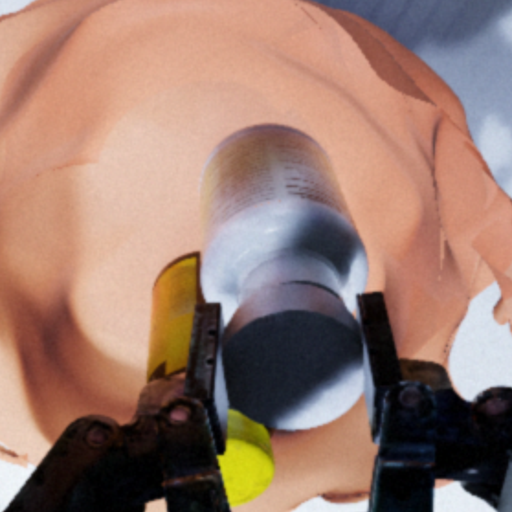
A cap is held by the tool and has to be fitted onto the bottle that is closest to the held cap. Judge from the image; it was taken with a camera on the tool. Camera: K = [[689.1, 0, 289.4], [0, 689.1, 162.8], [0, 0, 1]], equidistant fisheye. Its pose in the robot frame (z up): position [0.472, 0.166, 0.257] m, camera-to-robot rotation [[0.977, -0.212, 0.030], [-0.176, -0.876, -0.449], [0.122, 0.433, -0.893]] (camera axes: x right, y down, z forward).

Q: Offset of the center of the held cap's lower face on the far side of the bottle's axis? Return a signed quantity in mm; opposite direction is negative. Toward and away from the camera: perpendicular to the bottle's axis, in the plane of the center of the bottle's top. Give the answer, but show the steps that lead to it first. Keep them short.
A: Leading end at (291, 339), bottle at (295, 323)
Gap along the axis ≈ 14.0 mm
Pushed straight on, it lands at (286, 309)
Its miss has a component of 15.7 px toward the camera
Scale that way ≈ 2.57 px/mm
Offset = 15.7 / 2.57 = 6.1 mm
So: -6.1
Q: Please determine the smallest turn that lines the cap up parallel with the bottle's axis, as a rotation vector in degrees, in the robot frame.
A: [8, 4, 0]
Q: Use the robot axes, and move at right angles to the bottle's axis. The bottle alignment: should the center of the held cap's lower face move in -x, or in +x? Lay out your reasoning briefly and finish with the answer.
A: Move right ≈ 1.8 mm, along [1.00, -0.03, 0.00]
Move away from the camera ≈ 6.1 mm, along [-0.03, -1.00, 0.00]
x: 1.8 × 1.0 + 6.1 × -0.03 = 1.6 mm
So: +x
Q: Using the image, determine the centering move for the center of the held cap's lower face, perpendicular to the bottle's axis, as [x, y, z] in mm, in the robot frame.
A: [1.7, -6.2, 0.0]
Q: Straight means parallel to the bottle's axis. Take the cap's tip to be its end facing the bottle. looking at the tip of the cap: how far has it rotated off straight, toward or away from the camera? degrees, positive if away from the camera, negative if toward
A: +8°
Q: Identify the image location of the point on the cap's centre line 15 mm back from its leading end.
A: (293, 371)
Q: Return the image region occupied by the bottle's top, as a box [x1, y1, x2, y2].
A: [241, 280, 347, 362]
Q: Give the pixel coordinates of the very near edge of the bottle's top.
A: (286, 281)
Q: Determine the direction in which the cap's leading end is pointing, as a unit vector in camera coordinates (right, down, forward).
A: [-0.03, -0.33, 0.95]
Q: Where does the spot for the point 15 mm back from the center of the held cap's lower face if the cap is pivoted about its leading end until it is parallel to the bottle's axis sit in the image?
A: (299, 375)
